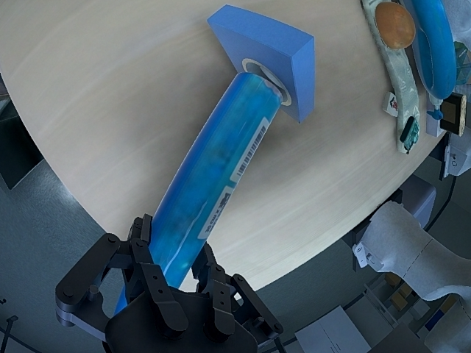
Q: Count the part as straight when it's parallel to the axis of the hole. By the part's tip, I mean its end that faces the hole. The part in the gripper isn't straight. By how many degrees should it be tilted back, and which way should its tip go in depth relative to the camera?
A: 9°, tip toward the camera
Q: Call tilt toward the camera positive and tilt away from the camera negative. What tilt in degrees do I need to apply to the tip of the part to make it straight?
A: +9°
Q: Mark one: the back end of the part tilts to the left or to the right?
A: right
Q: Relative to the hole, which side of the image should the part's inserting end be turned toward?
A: Right
